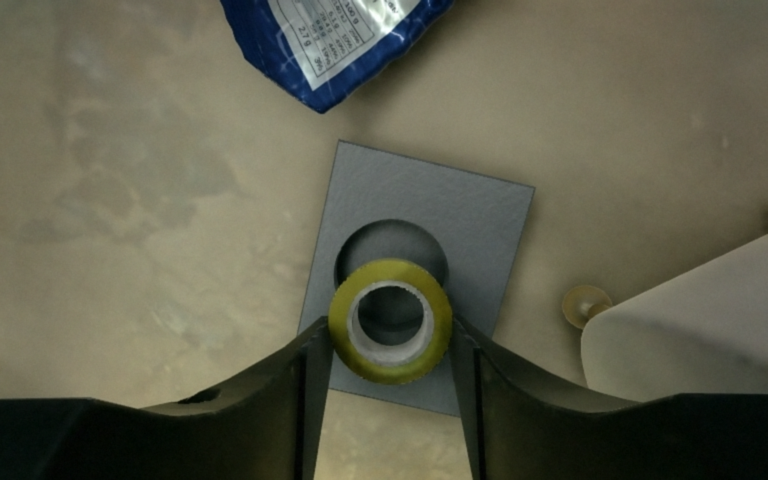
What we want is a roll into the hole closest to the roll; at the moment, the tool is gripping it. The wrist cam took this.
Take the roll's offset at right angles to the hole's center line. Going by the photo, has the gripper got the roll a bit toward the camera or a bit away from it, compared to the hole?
A bit away from the camera, 13.9 mm.

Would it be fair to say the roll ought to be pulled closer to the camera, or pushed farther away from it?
pulled

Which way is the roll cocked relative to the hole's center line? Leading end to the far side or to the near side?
far side

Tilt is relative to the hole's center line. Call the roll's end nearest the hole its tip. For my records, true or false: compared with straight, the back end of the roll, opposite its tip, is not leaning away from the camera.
True
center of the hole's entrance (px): [391, 276]
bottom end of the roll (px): [390, 313]
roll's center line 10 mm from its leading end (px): [390, 318]

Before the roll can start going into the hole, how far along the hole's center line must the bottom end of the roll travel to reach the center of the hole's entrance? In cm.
Can't tell exactly when looking along the axis: about 0.60 to 2.30 cm. A look from the side would settle it.
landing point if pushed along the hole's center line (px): [390, 306]
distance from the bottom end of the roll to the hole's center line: 1.40 cm
